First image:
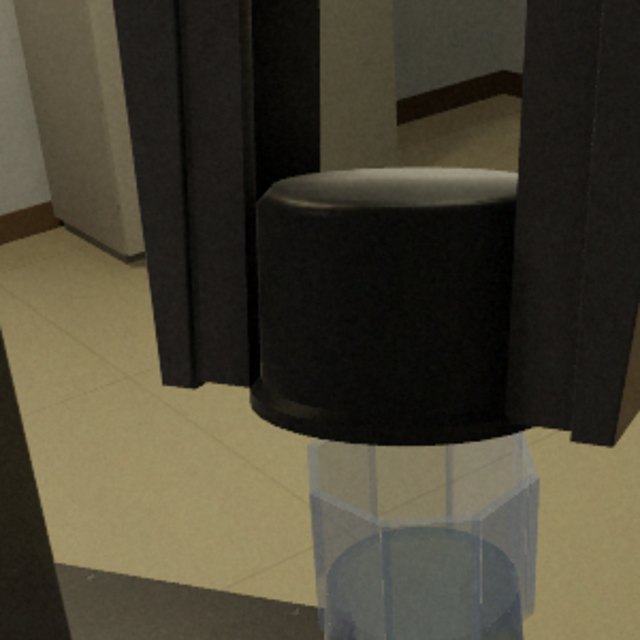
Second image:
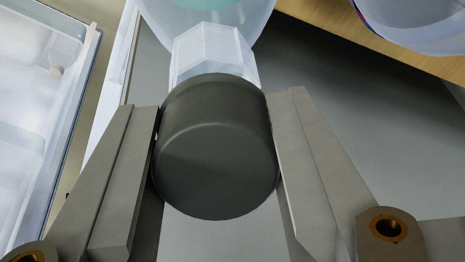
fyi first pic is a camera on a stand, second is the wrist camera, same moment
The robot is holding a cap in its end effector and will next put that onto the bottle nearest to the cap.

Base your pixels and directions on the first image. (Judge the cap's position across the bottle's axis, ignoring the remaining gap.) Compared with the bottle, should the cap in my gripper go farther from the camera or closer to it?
It should go farther from the camera.
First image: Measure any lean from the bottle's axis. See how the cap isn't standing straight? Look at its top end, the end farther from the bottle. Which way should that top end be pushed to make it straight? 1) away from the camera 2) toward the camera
2
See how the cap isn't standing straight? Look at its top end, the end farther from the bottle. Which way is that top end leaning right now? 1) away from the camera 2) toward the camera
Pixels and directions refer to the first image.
1
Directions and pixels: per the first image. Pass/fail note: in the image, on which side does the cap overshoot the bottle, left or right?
Left
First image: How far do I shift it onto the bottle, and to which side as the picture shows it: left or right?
2 mm to the right
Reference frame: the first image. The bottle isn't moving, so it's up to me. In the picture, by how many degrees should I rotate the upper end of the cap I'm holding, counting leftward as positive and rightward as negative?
3°
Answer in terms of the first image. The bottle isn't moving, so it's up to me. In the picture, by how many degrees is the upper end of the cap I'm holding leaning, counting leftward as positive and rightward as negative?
-3°
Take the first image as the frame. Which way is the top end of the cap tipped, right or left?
It's tipped right.
